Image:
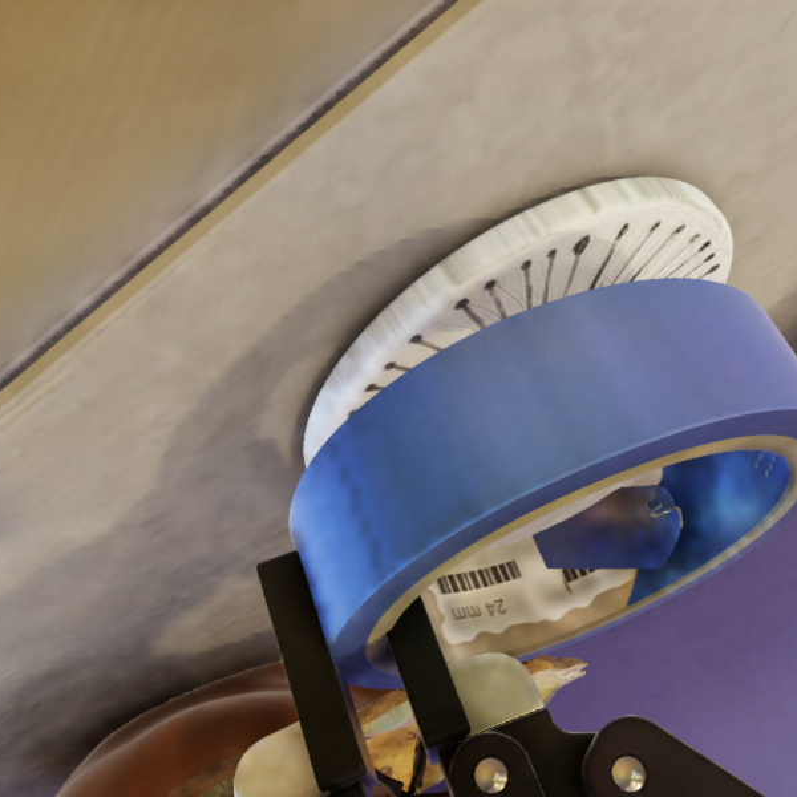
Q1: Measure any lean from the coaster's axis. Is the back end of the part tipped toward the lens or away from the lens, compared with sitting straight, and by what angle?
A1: Toward the lens, 6°
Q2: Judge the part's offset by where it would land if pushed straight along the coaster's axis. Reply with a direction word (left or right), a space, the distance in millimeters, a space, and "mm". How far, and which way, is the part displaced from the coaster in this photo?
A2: left 7.3 mm
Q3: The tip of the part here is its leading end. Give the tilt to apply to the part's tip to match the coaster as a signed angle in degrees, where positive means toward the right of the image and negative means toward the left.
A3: -6°
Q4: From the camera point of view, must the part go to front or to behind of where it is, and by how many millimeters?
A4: To behind, 20.3 mm
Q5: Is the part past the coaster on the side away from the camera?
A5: No
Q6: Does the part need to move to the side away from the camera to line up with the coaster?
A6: Yes
